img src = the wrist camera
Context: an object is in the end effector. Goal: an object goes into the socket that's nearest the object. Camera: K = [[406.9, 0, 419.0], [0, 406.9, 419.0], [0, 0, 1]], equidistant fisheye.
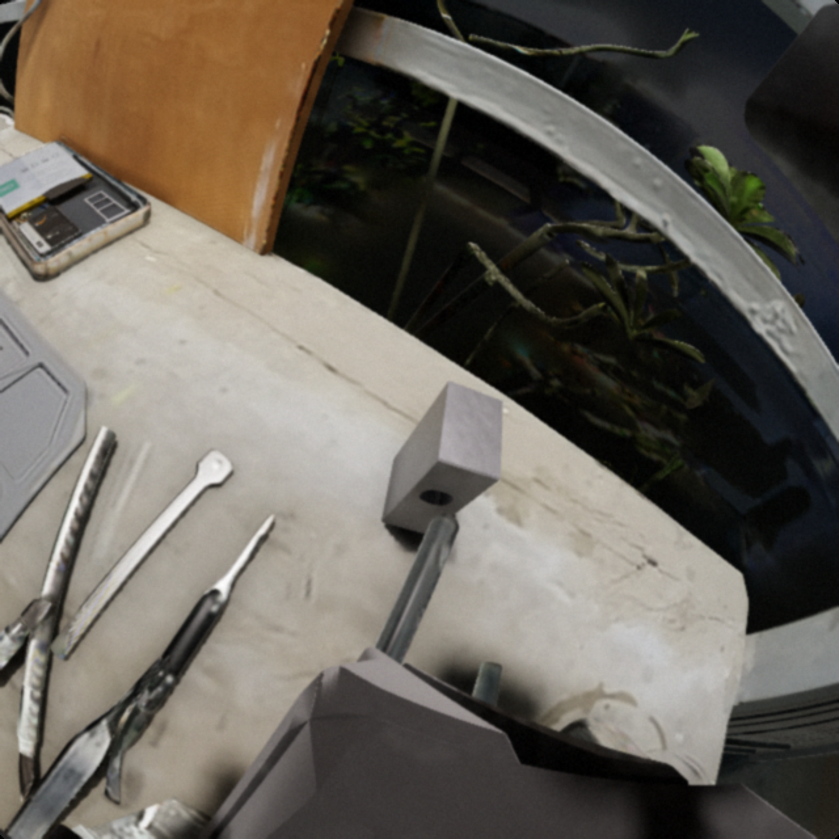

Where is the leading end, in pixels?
(447, 518)
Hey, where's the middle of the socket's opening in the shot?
(436, 498)
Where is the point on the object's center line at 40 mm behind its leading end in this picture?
(396, 635)
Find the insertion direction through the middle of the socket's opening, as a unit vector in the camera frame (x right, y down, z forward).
[0.14, -0.80, 0.59]
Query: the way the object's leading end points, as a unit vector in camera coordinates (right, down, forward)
[0.38, -0.73, 0.57]
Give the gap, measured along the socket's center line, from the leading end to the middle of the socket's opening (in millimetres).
4 mm
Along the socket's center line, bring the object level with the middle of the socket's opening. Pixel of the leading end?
(449, 505)
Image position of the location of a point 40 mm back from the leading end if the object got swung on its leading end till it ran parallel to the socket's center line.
(431, 644)
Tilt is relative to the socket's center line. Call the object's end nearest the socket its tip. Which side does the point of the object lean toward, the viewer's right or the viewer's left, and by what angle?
The viewer's right, 14°
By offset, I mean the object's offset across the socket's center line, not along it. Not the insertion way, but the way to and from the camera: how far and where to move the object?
5 mm closer to the camera
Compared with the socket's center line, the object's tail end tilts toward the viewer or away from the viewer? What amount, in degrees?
Toward, 1°
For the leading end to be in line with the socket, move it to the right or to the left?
Left
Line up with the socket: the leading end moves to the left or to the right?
Left
